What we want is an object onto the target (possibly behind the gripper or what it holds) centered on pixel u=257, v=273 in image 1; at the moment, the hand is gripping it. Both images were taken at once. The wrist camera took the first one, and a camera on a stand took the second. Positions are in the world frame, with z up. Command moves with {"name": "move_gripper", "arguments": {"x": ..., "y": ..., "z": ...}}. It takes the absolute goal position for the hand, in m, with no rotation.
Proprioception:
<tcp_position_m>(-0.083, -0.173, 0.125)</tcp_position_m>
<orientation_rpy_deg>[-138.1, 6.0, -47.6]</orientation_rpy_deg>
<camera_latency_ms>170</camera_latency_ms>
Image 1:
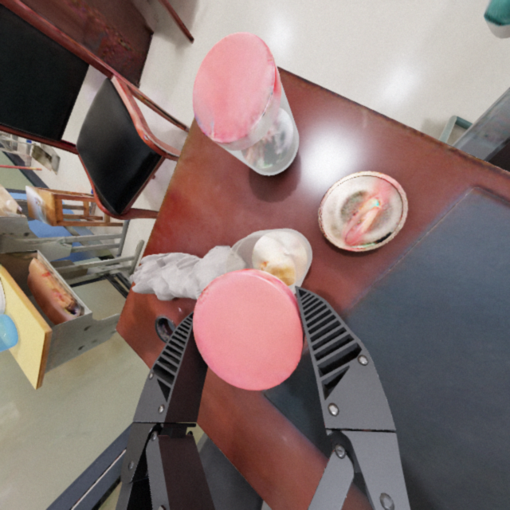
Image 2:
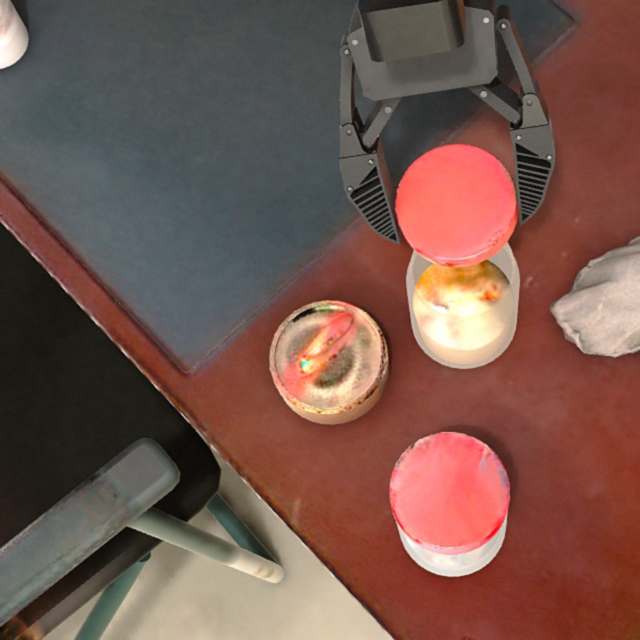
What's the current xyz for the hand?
(-0.083, -0.173, 0.125)

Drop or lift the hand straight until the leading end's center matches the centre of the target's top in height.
{"name": "move_gripper", "arguments": {"x": -0.083, "y": -0.173, "z": 0.093}}
